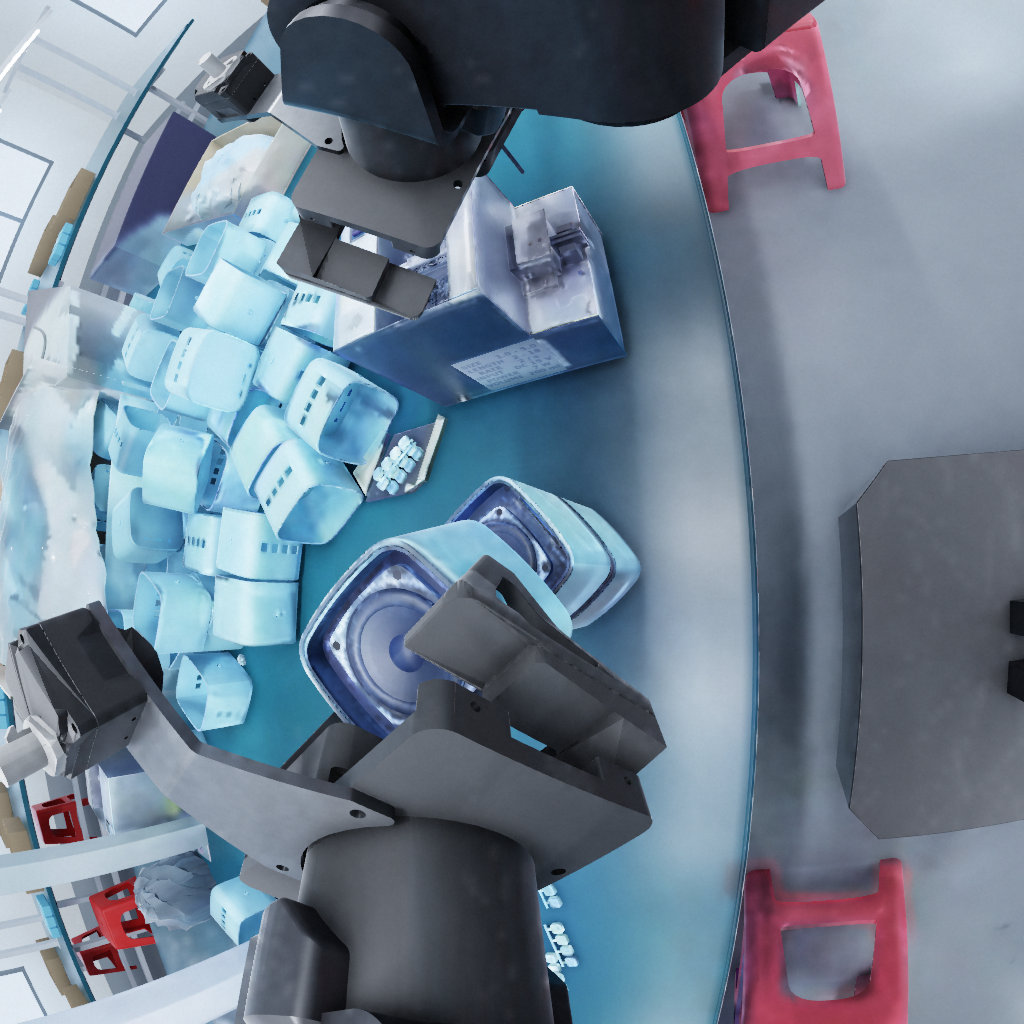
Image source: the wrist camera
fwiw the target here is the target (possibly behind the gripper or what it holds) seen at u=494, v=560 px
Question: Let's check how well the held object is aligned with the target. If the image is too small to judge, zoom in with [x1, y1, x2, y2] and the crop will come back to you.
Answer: [140, 330, 670, 860]
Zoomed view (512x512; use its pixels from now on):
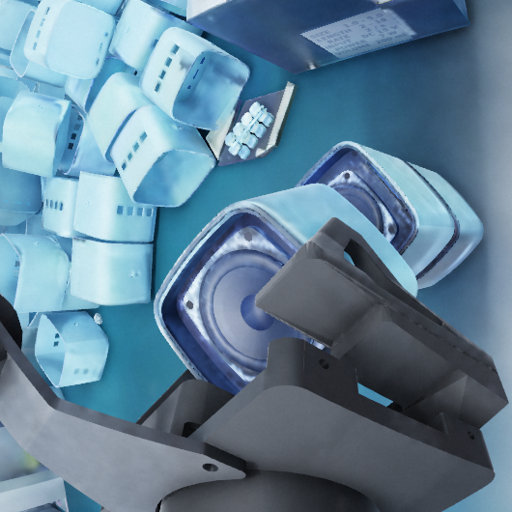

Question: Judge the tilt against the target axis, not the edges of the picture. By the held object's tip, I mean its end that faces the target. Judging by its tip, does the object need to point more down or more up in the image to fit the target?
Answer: down

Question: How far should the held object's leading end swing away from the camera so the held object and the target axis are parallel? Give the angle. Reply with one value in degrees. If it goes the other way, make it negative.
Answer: -9

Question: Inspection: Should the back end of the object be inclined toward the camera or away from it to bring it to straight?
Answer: The back end should be inclined 9° away from the camera.

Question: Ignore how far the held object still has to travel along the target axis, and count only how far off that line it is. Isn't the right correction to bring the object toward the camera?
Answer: No

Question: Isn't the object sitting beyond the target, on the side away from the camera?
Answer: No
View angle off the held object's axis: 28°
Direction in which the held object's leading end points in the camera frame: [0.31, -0.08, 0.95]
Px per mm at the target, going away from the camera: 1.6
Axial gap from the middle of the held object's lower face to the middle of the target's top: 44.2 mm
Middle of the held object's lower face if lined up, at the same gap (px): (296, 219)
